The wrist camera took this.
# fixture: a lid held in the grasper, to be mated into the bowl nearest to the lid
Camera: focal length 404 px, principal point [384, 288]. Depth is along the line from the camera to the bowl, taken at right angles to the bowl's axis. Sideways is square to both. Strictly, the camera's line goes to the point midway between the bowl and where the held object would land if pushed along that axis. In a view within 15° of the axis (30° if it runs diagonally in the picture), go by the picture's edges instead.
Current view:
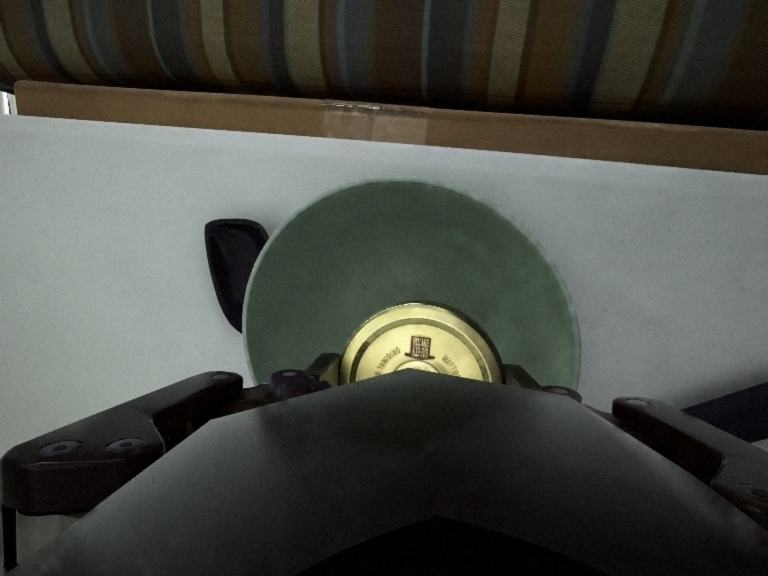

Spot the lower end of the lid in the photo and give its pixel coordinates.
[420, 381]

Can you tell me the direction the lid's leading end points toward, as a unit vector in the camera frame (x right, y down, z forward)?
[0.20, -0.05, 0.98]

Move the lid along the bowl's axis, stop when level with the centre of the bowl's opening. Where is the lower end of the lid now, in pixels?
[423, 372]

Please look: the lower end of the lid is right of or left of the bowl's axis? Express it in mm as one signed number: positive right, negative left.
15.0

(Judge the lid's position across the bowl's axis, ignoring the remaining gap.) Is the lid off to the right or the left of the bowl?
It's off to the right.

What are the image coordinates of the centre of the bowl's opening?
[393, 354]

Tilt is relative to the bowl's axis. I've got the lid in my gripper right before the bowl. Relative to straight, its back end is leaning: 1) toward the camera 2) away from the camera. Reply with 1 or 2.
1

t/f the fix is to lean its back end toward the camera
false

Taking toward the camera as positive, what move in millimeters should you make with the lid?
1.1 mm

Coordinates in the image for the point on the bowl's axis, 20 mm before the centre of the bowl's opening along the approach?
[381, 373]
